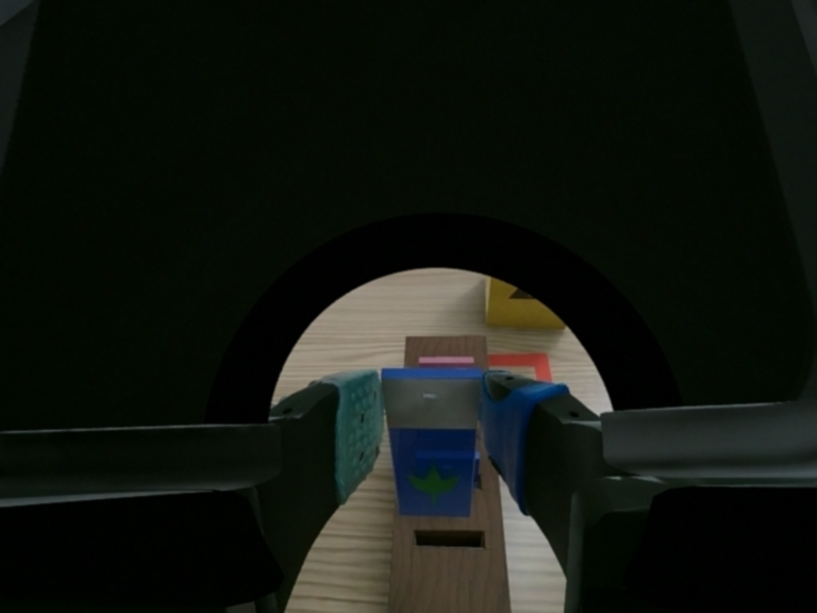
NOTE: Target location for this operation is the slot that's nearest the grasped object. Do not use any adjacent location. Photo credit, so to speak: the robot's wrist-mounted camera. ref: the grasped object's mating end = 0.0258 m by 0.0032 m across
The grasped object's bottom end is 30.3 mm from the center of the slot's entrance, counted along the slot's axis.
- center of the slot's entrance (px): (448, 539)
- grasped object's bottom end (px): (434, 512)
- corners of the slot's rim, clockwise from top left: (413, 529), (483, 531), (484, 548), (412, 546)
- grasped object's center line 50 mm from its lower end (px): (432, 431)
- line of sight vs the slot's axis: 17°
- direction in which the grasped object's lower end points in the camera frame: [0.05, 0.76, 0.65]
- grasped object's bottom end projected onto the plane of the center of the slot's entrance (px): (436, 539)
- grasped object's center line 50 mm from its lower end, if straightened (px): (430, 447)
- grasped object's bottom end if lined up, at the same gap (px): (448, 511)
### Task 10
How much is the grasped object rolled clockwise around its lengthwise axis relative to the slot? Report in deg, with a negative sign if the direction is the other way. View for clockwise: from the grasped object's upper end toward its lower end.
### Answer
0
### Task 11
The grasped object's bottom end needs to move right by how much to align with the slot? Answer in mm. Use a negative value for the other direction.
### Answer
5
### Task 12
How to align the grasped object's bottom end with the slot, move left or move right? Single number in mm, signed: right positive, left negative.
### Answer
5
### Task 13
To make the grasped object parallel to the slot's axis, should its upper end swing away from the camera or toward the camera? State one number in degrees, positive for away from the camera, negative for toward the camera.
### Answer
-6
